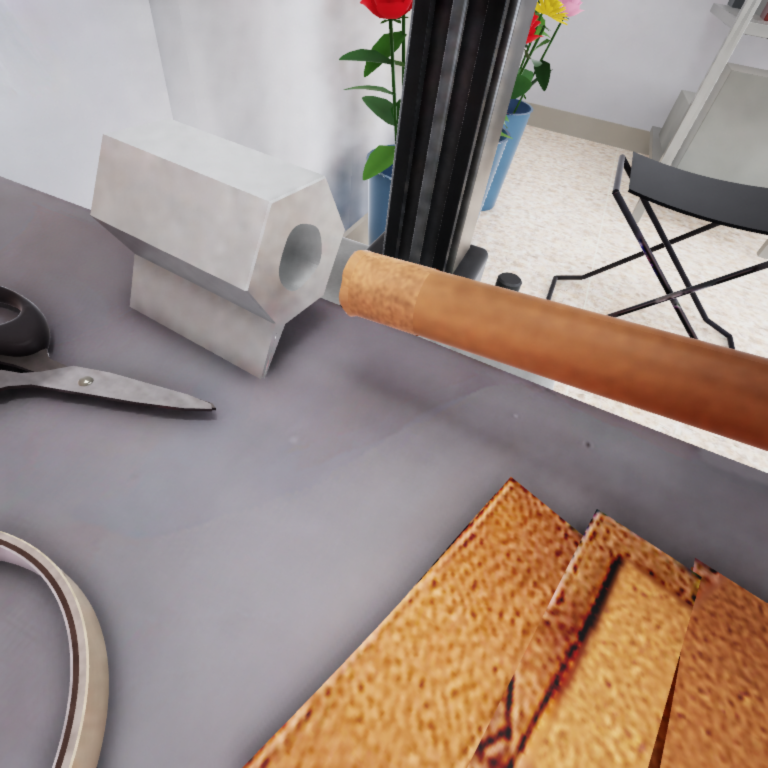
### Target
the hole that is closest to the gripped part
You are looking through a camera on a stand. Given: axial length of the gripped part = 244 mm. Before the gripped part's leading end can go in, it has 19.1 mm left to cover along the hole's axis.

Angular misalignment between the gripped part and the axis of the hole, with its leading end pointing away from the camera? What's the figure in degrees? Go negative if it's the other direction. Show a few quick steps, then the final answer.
If it were straight, the gripped part would be seen about 65° from end-on
It's seen about 61° from end-on
Its tail end leans 65 - 61 = 4° towards the camera, so its leading end points away from the camera
Answer: +4
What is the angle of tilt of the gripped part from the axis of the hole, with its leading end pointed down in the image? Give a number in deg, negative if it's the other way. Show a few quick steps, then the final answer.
Leading end at (355, 281)
50 mm back along its center line: (529, 333)
If it were straight, that would be at (521, 354)
The difference has a component of 22.5 px up in the image
At about 4.15 px/mm, that's 22.5 / 4.15 = 5.4 mm
Its tail end leans asin(5.4 / 50) = 6° that way, so its leading end points down in the image
Answer: +6
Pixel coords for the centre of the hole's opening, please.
(301, 256)
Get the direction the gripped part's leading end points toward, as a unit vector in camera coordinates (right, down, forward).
[-0.87, -0.34, 0.37]
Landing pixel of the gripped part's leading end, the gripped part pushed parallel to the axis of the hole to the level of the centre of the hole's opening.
(300, 257)
